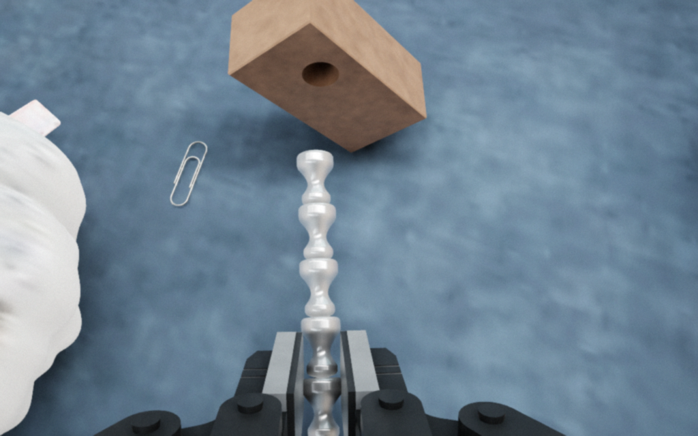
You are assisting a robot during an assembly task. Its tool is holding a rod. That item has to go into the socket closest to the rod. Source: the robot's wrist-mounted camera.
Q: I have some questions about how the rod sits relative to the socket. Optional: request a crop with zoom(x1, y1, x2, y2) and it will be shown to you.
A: zoom(160, 0, 480, 320)
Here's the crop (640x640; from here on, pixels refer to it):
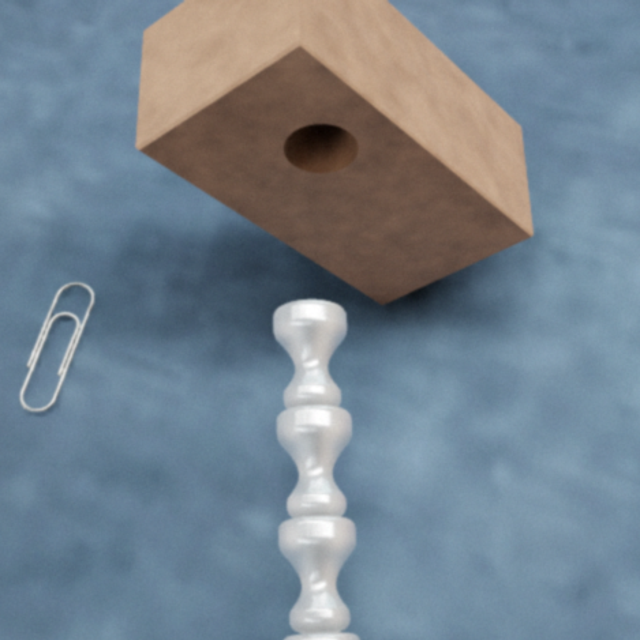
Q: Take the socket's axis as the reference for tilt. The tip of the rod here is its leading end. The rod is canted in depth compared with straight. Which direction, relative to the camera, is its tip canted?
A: Toward the camera
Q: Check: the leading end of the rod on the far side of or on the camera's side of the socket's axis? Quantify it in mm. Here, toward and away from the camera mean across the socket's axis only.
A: Far side, 4.5 mm
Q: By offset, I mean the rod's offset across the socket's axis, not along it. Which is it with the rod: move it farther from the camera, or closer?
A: Move it closer to the camera, 4.5 mm.
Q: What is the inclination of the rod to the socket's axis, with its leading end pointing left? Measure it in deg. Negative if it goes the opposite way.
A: 1
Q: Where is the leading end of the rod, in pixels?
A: [309, 310]
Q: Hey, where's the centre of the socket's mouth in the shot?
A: [321, 149]
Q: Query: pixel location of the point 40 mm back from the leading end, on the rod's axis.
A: [317, 577]
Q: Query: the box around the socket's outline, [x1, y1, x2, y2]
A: [283, 124, 358, 173]
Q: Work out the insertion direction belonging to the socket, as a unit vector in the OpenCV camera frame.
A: [-0.04, -0.90, 0.43]
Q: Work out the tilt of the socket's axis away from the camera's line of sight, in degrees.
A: 50°
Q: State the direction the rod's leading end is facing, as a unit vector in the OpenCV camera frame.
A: [-0.04, -0.97, 0.25]
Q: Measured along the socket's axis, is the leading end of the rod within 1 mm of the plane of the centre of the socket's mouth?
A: No
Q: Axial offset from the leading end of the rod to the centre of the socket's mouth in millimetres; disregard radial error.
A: 26.6 mm
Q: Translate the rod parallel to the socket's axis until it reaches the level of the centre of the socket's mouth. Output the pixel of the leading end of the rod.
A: [308, 168]
